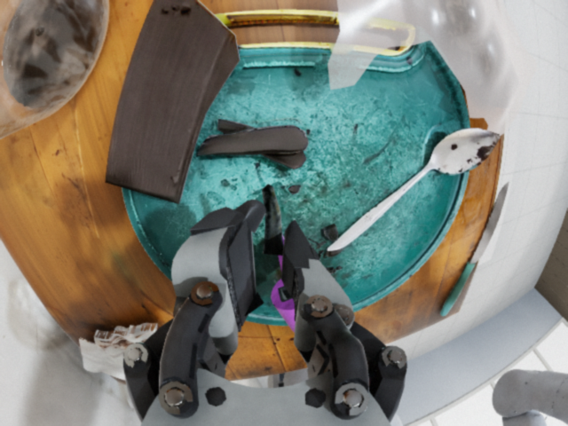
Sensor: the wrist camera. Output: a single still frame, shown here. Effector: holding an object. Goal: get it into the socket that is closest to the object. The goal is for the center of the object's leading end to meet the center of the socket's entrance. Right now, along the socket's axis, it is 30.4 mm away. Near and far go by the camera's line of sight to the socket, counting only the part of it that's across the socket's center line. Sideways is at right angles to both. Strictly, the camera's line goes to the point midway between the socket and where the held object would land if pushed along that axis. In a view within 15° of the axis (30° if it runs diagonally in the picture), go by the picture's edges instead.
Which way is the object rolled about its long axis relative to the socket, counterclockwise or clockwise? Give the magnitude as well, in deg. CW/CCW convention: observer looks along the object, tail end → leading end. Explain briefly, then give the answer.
Across its leading end, its midline runs from (263, 252) to (283, 253)
Matched to the socket, that would run from (263, 254) to (283, 251)
So it's rolled about 16° clockwise
Answer: Clockwise, 16°
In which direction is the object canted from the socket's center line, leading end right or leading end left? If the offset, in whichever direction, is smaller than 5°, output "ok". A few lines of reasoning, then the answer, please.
Leading end at (273, 252)
30 mm back along its center line: (270, 204)
If it were straight, that would be at (247, 206)
The difference has a component of 20.5 px right
At about 2.18 px/mm, that's 20.5 / 2.18 = 9.4 mm
Its tail end leans asin(9.4 / 30) = 18° that way, so its leading end points left
Answer: Left
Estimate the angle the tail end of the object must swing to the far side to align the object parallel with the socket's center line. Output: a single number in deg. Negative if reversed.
11
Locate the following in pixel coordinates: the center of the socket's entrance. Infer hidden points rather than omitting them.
(293, 289)
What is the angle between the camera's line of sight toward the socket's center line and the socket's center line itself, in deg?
45°
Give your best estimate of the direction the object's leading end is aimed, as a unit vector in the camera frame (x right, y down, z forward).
[0.02, 0.82, 0.57]
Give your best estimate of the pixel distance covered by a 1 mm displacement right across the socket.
1.7
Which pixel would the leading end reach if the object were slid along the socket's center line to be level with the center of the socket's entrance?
(294, 288)
